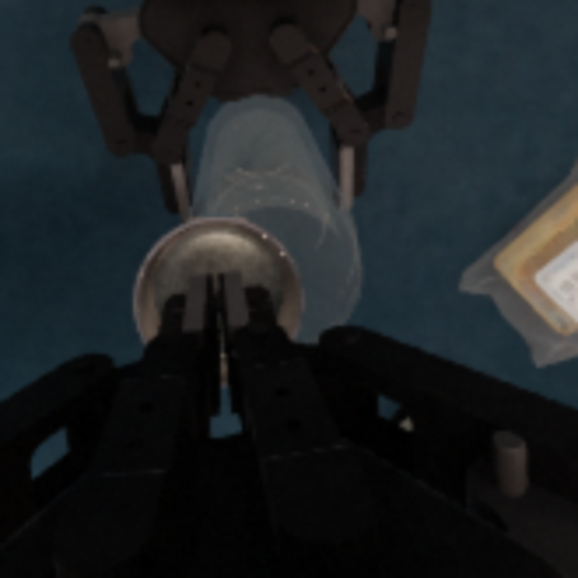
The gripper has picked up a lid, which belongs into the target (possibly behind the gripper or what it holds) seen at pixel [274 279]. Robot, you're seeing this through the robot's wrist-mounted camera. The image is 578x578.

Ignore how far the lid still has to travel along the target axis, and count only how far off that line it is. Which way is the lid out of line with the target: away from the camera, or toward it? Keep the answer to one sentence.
It is out of line toward the camera.
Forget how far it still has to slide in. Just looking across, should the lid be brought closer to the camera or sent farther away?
farther away
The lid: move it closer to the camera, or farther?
Farther
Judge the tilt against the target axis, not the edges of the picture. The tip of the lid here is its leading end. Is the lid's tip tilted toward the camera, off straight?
No.
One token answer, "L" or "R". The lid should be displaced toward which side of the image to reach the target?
R
